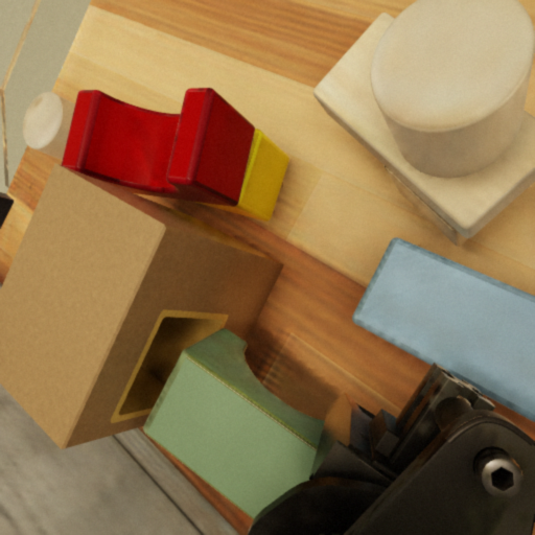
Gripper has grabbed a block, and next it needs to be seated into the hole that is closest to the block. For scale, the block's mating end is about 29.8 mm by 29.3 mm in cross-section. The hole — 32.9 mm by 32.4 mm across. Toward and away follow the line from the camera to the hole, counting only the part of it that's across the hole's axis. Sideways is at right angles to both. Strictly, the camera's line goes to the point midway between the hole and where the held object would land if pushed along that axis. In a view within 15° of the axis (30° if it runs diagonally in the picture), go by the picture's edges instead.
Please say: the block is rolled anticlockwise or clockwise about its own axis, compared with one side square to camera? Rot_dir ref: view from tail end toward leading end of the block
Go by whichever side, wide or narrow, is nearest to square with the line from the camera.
anticlockwise
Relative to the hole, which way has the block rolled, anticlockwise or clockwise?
anticlockwise
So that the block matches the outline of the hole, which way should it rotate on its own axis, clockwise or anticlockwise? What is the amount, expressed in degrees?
clockwise, 8°
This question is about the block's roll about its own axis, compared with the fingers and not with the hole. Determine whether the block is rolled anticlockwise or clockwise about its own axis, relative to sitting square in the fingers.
anticlockwise
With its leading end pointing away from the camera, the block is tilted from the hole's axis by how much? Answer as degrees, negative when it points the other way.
-14
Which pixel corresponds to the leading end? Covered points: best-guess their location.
[184, 374]
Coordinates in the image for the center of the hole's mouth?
[175, 363]
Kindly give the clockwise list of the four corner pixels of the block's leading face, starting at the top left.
[180, 349], [224, 325], [187, 393], [139, 429]
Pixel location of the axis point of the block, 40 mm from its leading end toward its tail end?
[290, 451]
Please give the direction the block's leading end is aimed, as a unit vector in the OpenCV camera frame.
[-0.82, -0.52, 0.23]
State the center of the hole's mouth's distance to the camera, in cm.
14.5 cm
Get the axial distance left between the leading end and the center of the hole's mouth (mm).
5.0 mm
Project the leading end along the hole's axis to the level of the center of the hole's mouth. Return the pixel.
[173, 365]
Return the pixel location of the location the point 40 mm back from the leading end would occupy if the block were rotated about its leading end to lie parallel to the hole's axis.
[286, 452]
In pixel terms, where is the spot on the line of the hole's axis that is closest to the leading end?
[186, 371]
